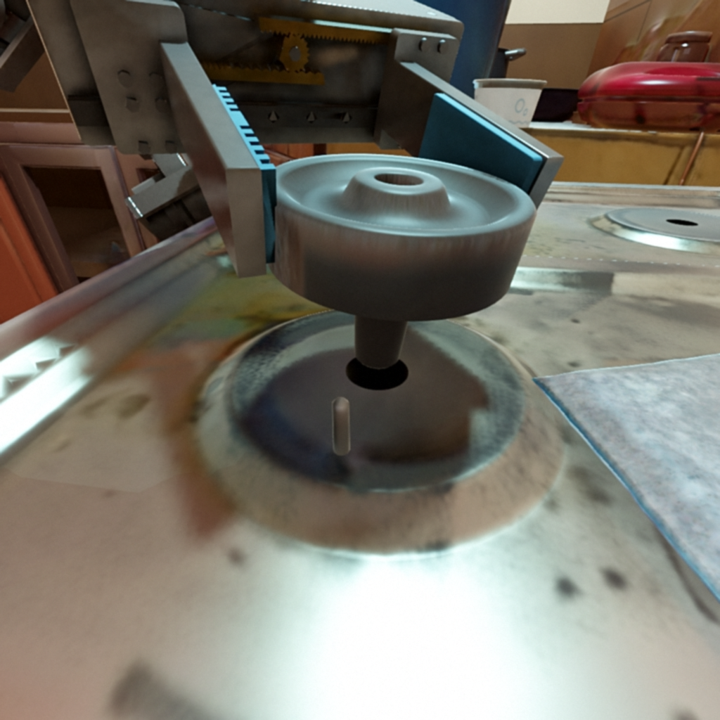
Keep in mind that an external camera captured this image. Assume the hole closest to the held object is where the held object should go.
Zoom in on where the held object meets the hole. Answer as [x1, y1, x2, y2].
[250, 220, 510, 480]
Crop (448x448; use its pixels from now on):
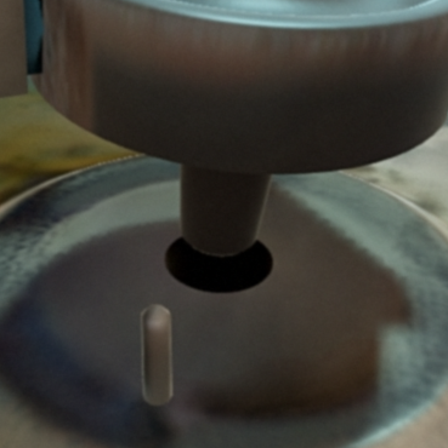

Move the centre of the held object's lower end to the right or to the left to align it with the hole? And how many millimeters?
Right, 0.3 mm

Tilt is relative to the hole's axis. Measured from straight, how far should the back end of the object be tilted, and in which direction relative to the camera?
5°, away from the camera

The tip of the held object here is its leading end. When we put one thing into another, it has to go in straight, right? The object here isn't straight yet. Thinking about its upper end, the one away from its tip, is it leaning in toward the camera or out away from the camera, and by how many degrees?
In toward the camera, 5 degrees.

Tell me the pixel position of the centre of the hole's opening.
[218, 258]

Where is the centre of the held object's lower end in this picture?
[218, 233]

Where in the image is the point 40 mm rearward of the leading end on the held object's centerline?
[244, 26]

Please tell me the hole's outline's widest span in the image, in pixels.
109 px

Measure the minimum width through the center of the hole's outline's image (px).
63 px

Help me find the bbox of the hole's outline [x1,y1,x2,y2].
[164, 229, 273, 293]

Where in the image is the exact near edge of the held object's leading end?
[216, 258]

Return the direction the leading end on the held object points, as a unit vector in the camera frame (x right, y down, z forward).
[-0.07, 0.77, 0.64]

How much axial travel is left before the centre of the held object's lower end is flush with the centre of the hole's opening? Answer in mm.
6.3 mm

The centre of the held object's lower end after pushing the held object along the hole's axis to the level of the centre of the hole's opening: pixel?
[217, 260]
